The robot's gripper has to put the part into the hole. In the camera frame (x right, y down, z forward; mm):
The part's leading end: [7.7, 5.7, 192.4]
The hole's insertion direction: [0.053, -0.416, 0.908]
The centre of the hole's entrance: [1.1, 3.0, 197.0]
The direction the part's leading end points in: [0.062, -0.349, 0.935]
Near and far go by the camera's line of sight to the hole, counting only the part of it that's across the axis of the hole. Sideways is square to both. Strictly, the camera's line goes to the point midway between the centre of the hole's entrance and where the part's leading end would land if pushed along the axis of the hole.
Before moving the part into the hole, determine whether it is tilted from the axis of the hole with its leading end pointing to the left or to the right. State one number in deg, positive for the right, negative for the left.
1

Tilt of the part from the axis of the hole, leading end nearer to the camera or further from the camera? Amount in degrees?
Further, 4°

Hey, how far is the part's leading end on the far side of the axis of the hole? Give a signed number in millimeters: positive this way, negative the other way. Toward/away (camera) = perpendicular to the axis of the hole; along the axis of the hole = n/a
0.2

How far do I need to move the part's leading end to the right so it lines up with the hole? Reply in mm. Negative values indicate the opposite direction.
-6.9
